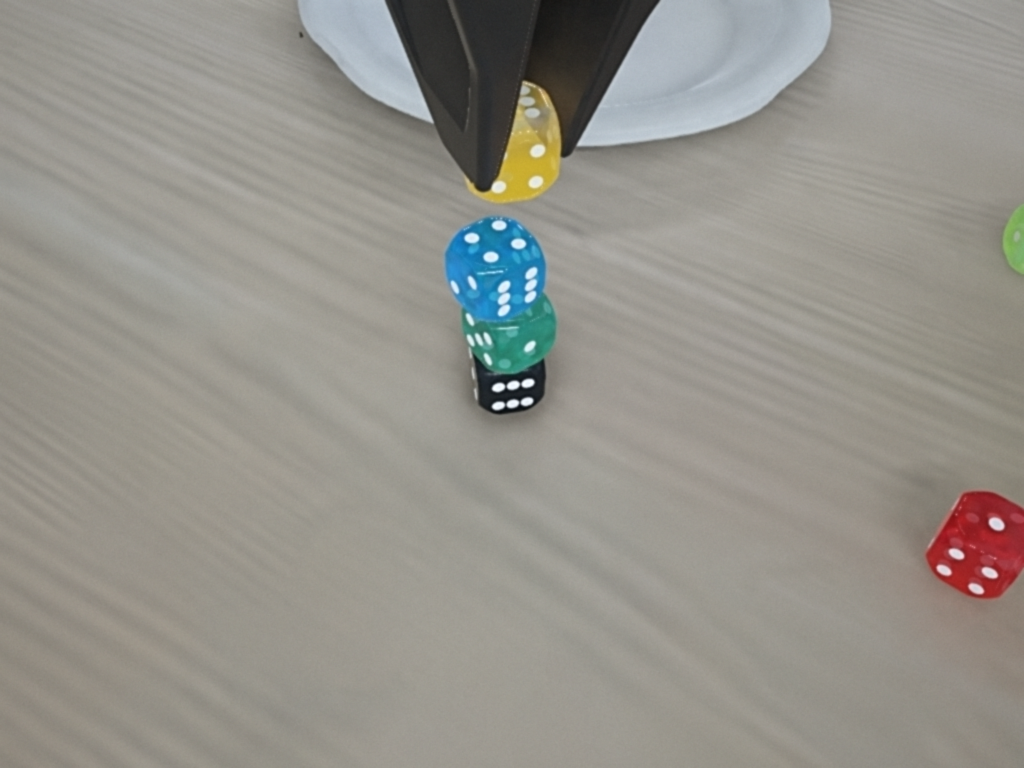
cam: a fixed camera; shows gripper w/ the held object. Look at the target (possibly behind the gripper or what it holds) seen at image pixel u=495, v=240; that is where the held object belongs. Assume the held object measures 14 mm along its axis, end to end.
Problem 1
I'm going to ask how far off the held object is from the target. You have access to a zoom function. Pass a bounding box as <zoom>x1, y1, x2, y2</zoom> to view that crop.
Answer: <zoom>420, 100, 630, 310</zoom>
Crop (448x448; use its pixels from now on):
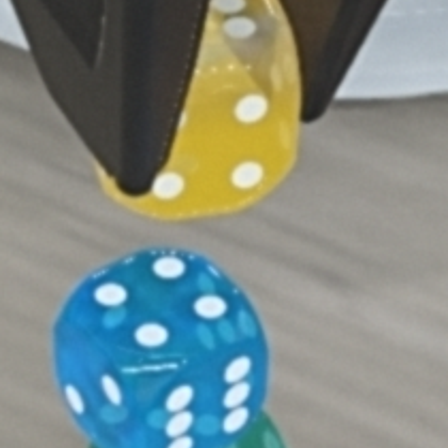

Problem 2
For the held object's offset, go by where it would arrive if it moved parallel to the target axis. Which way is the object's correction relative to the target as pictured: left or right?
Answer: Left

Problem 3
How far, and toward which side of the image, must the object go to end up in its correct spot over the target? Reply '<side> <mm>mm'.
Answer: left 1.8mm

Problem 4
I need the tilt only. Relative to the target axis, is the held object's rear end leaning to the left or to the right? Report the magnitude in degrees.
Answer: 1° right

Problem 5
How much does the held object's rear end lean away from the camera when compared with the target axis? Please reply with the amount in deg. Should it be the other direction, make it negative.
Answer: 0

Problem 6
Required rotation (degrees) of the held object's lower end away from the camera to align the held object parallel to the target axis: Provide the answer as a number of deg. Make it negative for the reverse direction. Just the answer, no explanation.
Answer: 0

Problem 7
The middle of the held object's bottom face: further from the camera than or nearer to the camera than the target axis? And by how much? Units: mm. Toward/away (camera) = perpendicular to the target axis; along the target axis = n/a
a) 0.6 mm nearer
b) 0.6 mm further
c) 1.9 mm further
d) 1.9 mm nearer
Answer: d

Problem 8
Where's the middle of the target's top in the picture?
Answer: (160, 300)

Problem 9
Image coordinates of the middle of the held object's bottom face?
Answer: (184, 164)

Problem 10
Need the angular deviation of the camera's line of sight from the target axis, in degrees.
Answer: 48

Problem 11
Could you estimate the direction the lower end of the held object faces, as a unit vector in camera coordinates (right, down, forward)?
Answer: [-0.03, 0.63, 0.78]

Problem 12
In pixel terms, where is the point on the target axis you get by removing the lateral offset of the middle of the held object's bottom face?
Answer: (161, 148)

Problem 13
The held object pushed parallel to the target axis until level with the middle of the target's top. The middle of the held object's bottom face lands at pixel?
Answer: (181, 316)
